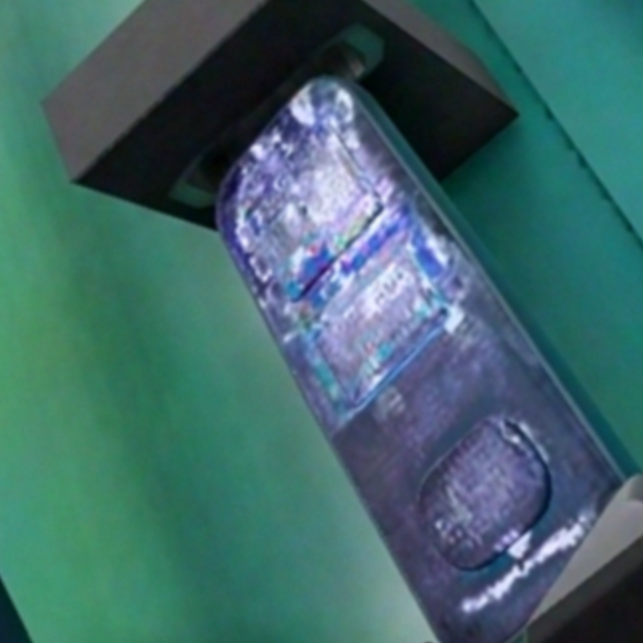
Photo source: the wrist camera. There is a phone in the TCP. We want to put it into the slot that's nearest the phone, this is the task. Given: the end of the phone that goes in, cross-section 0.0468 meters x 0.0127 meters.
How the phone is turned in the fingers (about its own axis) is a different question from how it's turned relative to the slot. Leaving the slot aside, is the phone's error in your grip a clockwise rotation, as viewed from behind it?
No
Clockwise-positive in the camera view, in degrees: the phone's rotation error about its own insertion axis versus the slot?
-7°
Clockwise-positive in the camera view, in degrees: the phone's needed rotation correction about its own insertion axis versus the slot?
7°
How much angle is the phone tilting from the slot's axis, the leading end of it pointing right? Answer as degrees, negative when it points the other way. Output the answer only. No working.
-3
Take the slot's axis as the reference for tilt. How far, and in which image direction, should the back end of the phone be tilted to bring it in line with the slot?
3° to the left
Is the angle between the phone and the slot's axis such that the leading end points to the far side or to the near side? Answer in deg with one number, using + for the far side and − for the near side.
1
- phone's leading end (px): (274, 133)
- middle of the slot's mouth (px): (276, 120)
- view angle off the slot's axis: 53°
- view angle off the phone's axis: 52°
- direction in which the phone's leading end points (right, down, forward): [-0.49, -0.67, 0.56]
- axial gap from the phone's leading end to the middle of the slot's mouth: 2.7 mm
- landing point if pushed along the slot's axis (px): (270, 125)
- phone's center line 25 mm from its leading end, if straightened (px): (319, 217)
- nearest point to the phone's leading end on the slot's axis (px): (281, 129)
